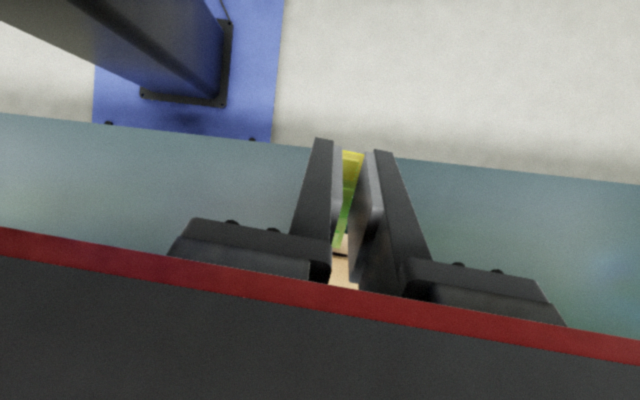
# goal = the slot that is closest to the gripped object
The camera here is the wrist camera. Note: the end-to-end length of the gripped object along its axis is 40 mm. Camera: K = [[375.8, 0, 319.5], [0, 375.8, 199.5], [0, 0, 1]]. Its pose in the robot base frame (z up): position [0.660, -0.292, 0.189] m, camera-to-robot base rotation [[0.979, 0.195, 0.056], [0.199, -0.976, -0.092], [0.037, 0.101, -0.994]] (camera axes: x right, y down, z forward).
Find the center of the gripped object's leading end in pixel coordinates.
[328, 247]
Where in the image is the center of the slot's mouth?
[334, 253]
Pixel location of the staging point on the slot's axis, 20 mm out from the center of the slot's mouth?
[345, 202]
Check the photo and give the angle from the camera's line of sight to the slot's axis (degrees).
77.2
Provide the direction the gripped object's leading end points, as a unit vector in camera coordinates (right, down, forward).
[-0.19, 0.84, 0.51]
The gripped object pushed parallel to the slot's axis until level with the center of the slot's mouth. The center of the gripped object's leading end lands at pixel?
[327, 250]
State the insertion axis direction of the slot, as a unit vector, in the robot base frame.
[0.00, -1.00, 0.00]
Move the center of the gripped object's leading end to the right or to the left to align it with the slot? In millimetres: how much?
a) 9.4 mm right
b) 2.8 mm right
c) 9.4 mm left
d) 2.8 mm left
b
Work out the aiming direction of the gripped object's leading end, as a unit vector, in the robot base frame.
[0.00, -0.91, -0.43]
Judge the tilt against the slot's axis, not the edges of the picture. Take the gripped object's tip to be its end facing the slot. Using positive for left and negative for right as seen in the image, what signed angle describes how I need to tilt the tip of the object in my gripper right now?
-2.5°
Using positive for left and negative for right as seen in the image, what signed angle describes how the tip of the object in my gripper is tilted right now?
2.5°
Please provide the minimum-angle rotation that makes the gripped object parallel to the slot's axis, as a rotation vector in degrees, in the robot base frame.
[-25, 0, 0]
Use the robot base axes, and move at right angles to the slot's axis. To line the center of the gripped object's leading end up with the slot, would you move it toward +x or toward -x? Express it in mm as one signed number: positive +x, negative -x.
2.5
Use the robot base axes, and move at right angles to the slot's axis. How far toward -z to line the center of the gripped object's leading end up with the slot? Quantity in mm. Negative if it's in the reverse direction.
-2.7
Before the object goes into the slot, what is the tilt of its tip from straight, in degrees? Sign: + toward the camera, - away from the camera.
-25.1°
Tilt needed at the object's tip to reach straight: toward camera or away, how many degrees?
Toward, 25.1°
